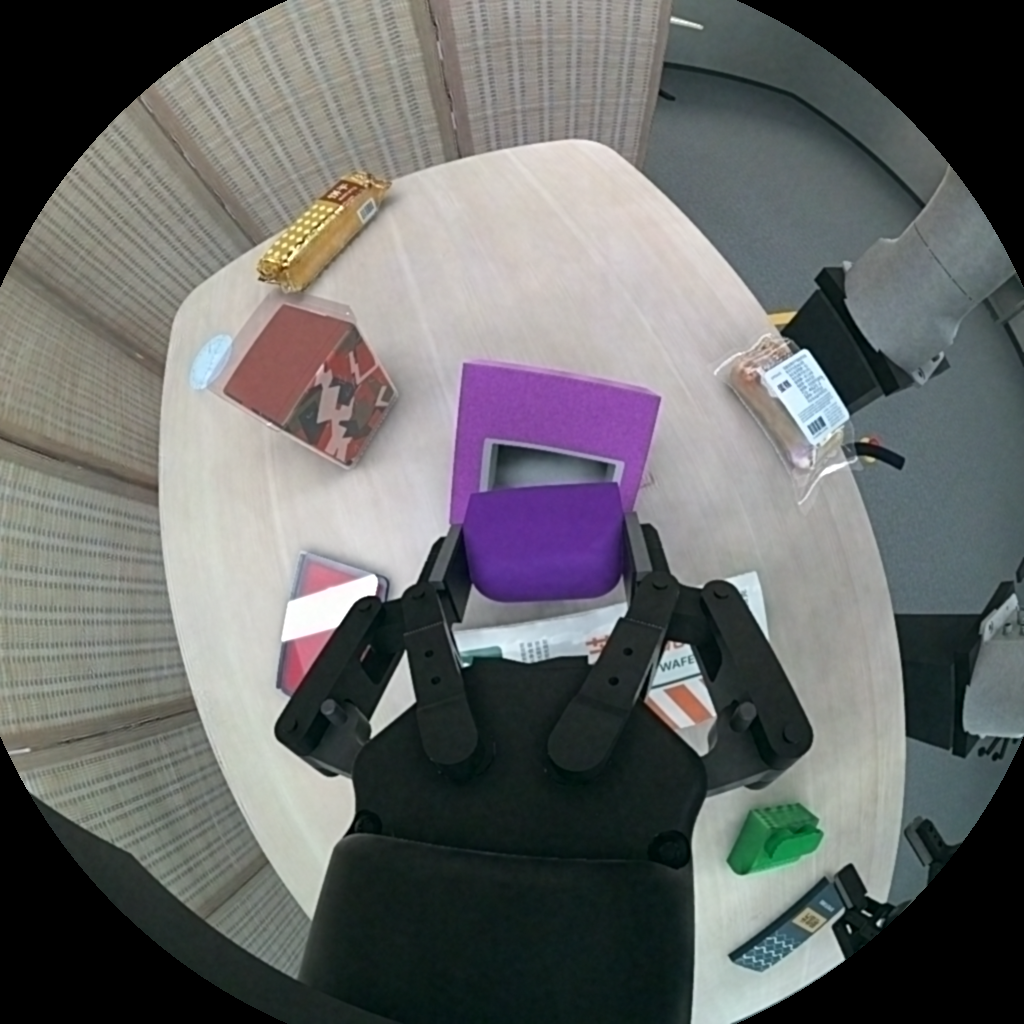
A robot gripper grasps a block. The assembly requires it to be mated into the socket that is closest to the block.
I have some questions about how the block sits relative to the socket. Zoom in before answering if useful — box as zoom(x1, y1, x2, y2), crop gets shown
zoom(400, 450, 640, 690)
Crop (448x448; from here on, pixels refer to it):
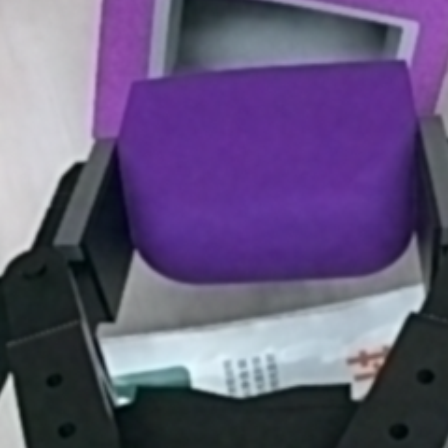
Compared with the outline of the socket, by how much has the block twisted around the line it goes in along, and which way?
Anticlockwise, 15°.
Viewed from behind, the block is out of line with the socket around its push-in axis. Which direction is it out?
Counterclockwise
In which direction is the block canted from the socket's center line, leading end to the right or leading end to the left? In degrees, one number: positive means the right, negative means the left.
-4
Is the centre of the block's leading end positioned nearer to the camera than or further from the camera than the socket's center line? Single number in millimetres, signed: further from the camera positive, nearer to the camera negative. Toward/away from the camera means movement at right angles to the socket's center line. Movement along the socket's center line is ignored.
-0.5
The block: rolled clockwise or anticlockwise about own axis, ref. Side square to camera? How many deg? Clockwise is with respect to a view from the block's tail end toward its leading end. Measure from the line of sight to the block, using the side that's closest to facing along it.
7° anticlockwise
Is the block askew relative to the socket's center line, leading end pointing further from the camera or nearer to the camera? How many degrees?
20° nearer
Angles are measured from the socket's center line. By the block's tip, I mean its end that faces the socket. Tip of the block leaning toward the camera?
Yes
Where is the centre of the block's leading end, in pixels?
[274, 113]
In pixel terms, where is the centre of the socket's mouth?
[279, 60]
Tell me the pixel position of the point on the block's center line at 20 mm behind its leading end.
[272, 179]
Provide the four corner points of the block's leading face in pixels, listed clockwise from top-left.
[129, 75], [408, 54], [405, 149], [159, 164]
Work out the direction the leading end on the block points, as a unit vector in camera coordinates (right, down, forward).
[0.07, -0.71, 0.70]
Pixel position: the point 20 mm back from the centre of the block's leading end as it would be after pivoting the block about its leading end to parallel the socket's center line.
[269, 154]
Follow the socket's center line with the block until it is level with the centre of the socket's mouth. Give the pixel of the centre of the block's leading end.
[280, 58]
